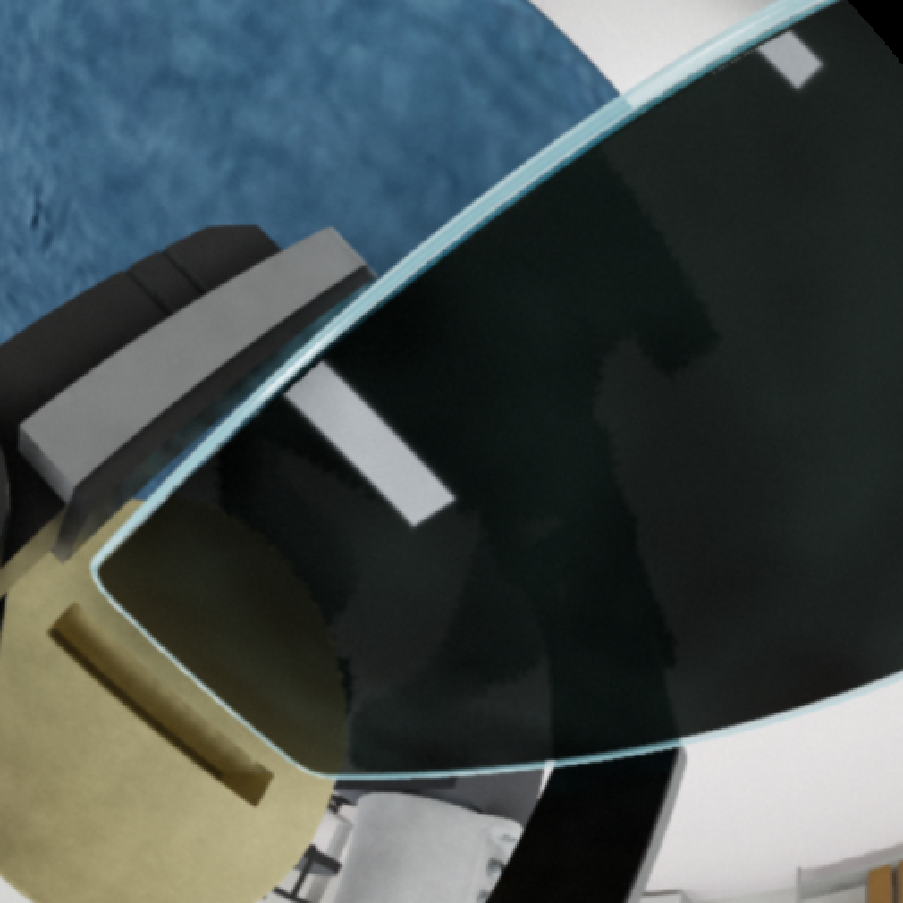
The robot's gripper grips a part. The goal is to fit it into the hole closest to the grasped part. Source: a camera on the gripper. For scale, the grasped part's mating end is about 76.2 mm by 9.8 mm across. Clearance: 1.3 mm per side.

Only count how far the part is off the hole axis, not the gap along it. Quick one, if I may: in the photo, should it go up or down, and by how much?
Down, 7.9 mm

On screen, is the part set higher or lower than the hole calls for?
higher

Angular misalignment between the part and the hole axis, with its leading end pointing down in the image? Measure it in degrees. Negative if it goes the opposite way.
0

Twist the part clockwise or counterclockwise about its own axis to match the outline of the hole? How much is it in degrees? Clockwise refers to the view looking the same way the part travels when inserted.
Counterclockwise, 1°

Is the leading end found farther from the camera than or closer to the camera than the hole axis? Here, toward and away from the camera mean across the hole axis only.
Farther

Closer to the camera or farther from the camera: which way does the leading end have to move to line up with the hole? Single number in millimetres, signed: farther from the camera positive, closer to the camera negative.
-1.3

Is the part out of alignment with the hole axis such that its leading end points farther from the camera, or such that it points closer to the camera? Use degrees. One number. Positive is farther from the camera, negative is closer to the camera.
1

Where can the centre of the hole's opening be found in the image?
(167, 713)

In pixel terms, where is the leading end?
(212, 673)

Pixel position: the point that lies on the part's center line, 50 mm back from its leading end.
(360, 630)

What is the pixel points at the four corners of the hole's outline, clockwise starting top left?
(74, 600), (274, 775), (256, 808), (45, 632)

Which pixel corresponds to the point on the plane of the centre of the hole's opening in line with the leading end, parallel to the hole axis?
(165, 685)

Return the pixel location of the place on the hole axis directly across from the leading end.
(215, 706)
